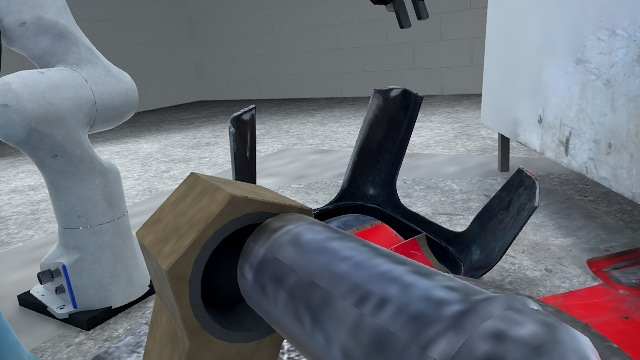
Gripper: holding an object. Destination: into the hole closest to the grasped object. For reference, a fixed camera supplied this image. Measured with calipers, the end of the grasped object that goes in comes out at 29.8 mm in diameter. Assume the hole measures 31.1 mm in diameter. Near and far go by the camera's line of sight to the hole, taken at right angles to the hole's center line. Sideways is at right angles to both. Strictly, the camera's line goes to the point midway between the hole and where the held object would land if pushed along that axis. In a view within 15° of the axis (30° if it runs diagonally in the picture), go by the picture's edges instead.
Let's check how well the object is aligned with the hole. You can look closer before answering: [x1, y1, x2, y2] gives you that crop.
[80, 20, 420, 360]
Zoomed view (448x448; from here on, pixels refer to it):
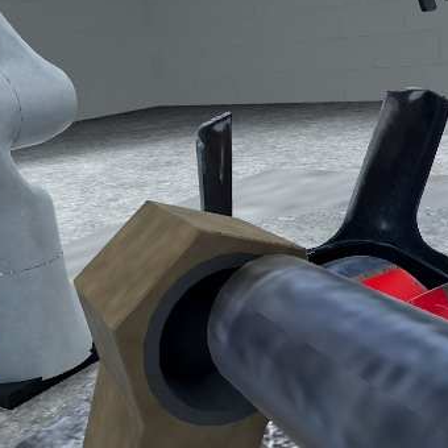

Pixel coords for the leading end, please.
(272, 322)

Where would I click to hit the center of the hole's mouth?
(231, 340)

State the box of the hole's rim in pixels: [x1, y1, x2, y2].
[158, 266, 295, 411]

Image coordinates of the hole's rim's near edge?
(176, 300)

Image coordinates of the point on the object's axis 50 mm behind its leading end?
(425, 419)

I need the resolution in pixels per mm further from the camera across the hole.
4.1

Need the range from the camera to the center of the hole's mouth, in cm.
13.9 cm

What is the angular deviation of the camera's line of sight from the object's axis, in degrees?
32.2°

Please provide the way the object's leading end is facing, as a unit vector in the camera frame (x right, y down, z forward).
[-0.51, -0.14, 0.85]

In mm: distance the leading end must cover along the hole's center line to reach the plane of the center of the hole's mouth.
1.2 mm

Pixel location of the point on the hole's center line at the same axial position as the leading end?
(233, 342)

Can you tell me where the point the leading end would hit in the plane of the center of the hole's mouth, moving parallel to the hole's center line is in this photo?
(269, 321)

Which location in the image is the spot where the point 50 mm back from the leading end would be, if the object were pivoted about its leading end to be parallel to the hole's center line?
(429, 431)

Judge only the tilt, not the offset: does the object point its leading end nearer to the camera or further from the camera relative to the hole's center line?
further

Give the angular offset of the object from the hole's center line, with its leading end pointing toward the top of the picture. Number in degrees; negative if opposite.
-1.0

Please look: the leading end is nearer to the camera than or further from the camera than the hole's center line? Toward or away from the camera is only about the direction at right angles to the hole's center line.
further

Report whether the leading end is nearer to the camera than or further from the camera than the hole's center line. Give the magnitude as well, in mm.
further, 4.9 mm
